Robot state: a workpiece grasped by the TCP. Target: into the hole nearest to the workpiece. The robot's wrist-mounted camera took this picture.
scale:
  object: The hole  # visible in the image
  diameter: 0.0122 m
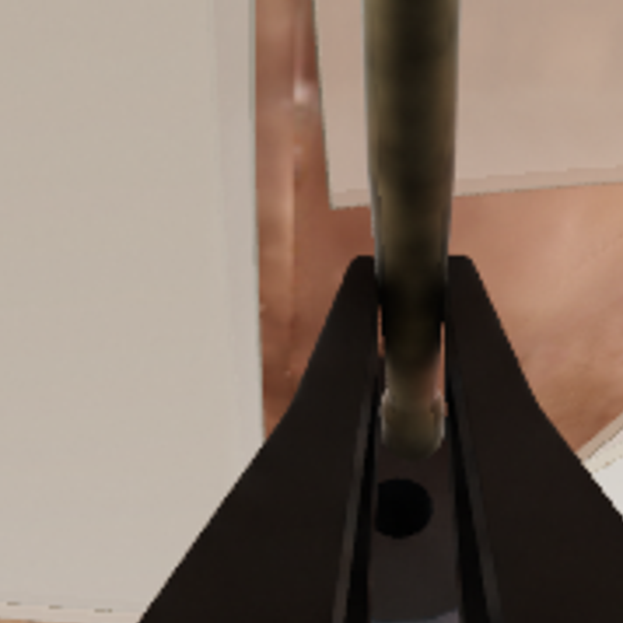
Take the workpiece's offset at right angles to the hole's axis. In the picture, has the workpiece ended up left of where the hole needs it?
No
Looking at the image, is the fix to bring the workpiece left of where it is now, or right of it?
The fix is to bring it left.
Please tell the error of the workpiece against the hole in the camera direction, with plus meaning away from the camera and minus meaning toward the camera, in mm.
+3 mm
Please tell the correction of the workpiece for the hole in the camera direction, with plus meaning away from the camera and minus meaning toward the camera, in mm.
-3 mm
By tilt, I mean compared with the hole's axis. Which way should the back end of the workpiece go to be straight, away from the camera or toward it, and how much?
Away from the camera, 4 degrees.
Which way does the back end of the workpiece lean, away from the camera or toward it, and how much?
Toward the camera, 4 degrees.
